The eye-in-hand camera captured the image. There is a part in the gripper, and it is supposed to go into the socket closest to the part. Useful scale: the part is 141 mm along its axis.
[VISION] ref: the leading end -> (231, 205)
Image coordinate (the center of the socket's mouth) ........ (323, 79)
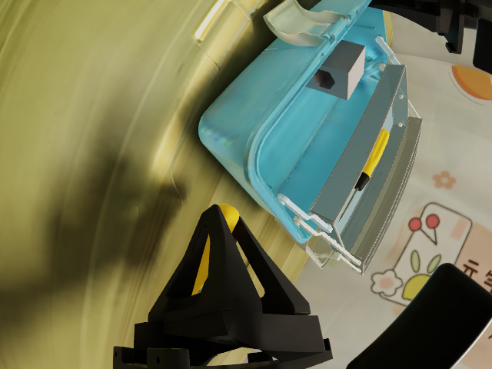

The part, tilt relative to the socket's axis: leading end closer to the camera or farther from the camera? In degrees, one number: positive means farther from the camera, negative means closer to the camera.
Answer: -3
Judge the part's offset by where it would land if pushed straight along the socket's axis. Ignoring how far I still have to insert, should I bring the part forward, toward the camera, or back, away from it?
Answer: I should bring it back.
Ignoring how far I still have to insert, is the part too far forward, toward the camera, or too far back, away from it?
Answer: It's too far forward.
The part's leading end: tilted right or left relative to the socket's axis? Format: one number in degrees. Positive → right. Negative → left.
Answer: -8
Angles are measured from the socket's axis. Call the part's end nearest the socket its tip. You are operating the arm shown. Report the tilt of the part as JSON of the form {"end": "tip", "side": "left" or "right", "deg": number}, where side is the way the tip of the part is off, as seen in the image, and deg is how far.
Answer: {"end": "tip", "side": "left", "deg": 8}
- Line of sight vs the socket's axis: 47 deg
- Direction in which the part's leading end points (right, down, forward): [0.46, -0.88, 0.13]
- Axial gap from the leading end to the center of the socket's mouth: 138.7 mm
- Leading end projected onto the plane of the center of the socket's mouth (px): (326, 73)
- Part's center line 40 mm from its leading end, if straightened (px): (195, 254)
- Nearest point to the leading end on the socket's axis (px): (231, 207)
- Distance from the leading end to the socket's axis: 9.3 mm
